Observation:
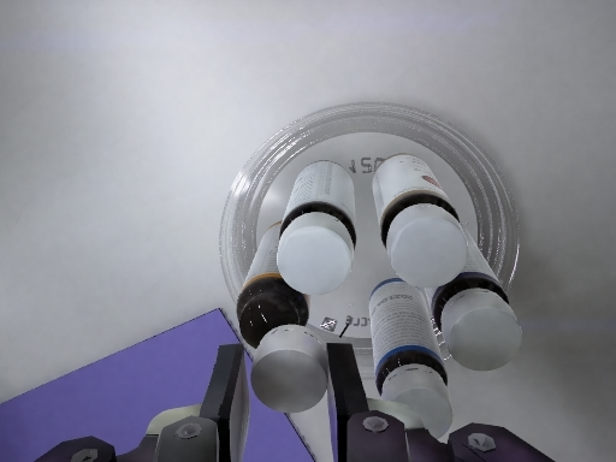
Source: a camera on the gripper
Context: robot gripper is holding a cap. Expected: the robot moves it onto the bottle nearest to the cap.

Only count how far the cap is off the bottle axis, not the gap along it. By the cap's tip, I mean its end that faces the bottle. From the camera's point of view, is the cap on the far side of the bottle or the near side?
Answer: The far side

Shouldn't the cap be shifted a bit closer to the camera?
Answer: Yes

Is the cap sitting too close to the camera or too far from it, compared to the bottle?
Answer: Too far

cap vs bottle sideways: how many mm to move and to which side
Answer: 9 mm, left

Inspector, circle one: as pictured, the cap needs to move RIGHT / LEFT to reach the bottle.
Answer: Left

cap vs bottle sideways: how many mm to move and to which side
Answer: 9 mm, left
